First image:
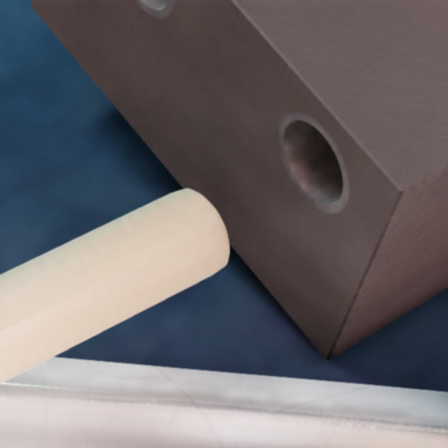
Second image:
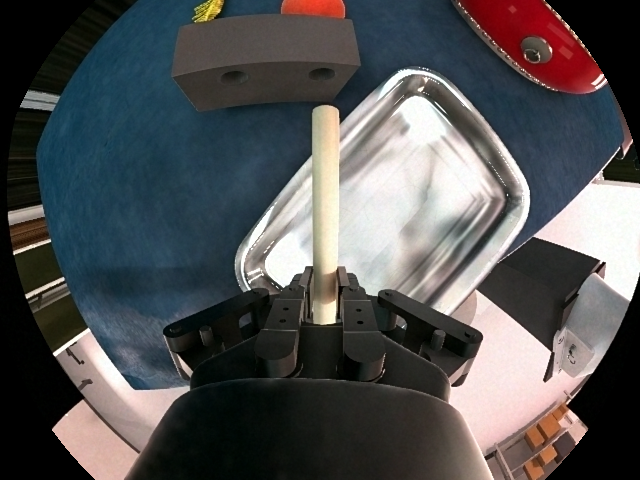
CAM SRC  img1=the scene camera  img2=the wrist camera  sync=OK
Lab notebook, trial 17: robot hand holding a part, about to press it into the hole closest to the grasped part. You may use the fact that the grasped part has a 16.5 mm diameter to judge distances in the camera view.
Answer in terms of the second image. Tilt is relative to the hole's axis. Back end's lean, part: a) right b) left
b

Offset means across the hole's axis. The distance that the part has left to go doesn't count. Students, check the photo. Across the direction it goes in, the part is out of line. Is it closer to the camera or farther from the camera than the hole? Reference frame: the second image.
Farther

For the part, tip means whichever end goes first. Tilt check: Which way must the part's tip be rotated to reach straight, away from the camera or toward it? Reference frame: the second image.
The tip must be rotated 4° away from the camera.

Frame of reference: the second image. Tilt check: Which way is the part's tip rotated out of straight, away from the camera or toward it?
The tip is rotated 4° toward the camera.

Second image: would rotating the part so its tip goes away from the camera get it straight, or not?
yes
